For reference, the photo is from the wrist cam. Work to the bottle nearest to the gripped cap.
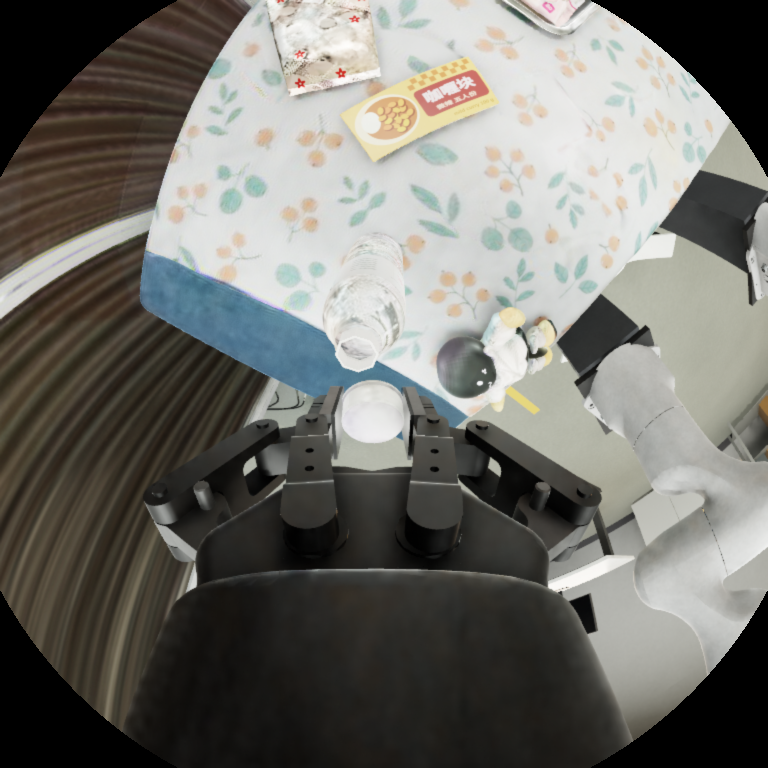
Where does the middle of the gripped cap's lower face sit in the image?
[372, 404]

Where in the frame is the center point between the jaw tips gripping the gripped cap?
[372, 408]

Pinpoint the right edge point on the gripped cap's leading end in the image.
[403, 406]

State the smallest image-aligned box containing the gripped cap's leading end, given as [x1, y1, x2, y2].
[341, 379, 403, 425]

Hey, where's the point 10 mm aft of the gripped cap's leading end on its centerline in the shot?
[372, 418]

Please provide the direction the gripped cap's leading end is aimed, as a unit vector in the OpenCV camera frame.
[-0.03, -0.64, 0.77]

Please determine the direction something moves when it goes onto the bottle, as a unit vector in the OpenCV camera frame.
[0.03, -0.64, 0.77]

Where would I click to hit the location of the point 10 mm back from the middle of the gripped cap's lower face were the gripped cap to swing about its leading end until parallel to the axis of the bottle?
[371, 418]

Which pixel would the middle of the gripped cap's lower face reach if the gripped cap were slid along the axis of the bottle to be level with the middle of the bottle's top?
[376, 363]

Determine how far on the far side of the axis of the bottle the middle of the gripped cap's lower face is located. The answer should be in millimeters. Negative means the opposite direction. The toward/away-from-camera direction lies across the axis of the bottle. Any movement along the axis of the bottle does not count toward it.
4.1

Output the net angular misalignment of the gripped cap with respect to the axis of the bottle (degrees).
3 deg
